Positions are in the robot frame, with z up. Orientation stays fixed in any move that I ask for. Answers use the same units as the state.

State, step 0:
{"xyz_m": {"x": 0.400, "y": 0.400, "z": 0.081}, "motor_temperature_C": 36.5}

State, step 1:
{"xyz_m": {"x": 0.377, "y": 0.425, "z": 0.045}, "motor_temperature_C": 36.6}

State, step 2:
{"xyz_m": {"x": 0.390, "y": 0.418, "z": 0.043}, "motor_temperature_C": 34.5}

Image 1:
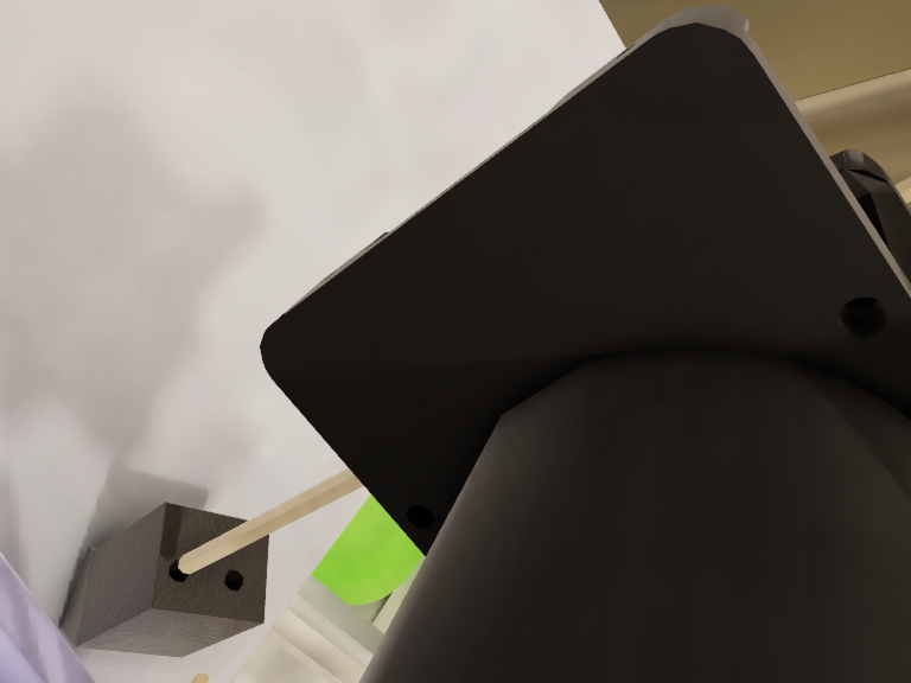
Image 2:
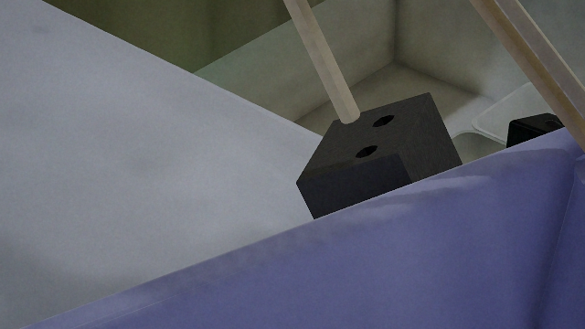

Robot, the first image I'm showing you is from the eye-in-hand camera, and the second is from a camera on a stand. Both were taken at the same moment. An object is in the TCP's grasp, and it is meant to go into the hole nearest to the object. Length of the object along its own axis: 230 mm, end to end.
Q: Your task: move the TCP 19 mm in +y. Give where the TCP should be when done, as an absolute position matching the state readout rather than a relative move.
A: {"x": 0.390, "y": 0.437, "z": 0.043}
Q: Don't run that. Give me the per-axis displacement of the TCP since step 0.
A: {"x": -0.010, "y": 0.018, "z": -0.038}
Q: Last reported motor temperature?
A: 34.5 C
